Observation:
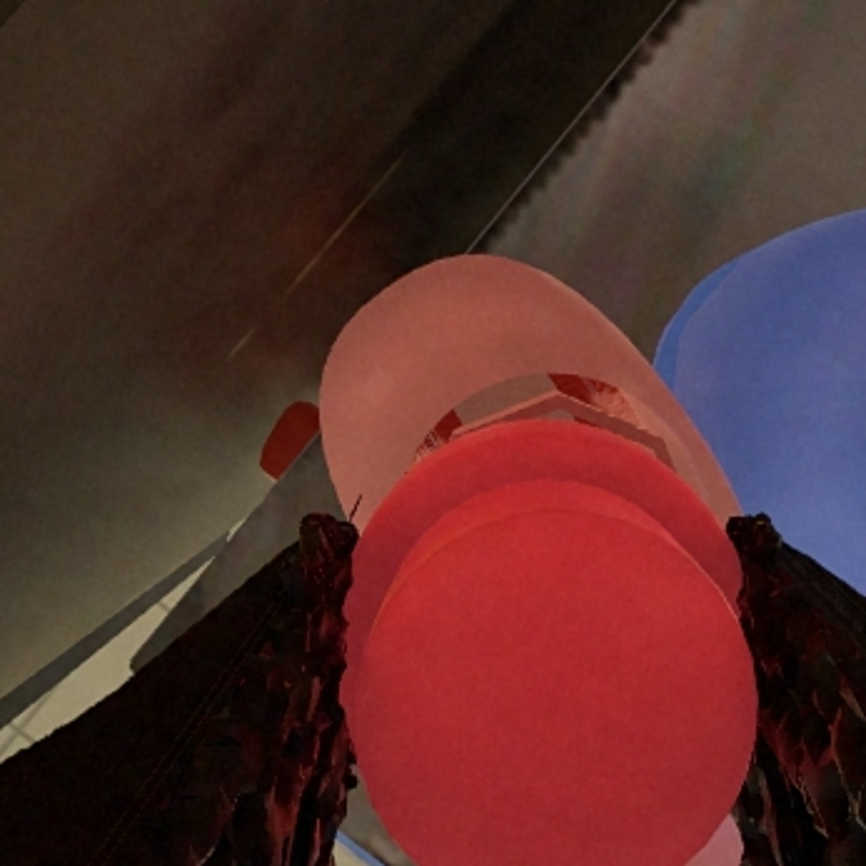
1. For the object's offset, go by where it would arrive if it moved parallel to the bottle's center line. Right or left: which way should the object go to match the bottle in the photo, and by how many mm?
Right, 2.1 mm
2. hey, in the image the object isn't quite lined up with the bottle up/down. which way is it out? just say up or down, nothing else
down
